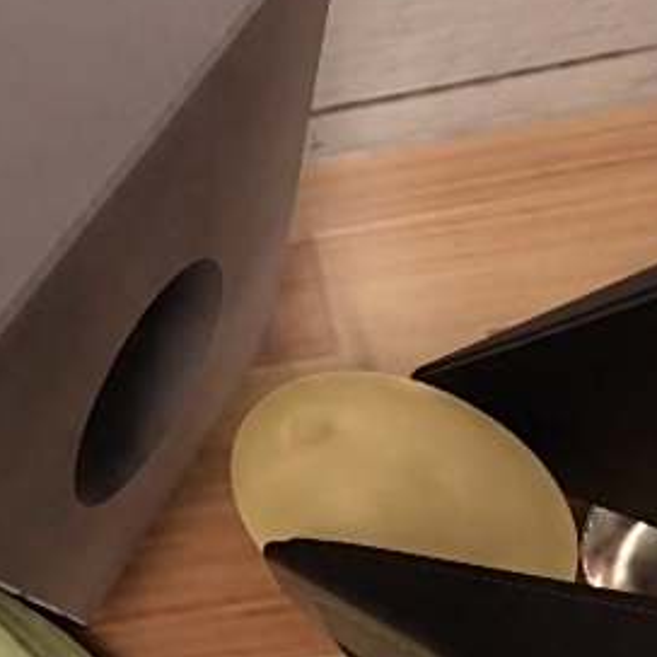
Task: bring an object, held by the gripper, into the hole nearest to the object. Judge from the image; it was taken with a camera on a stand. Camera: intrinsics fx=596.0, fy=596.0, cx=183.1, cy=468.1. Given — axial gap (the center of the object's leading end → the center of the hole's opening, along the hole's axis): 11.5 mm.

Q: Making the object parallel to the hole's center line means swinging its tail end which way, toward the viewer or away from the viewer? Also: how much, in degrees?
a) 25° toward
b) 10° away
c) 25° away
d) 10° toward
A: d
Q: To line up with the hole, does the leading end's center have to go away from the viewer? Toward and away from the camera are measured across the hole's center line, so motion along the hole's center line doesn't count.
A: no
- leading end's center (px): (240,426)
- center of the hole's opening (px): (155,388)
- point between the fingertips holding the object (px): (342,481)
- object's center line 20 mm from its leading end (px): (372,494)
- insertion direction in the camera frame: [-0.86, -0.47, 0.21]
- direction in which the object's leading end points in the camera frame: [-0.88, -0.46, 0.04]
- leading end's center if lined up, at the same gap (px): (231,428)
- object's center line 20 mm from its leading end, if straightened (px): (376,496)
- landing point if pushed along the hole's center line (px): (168,388)
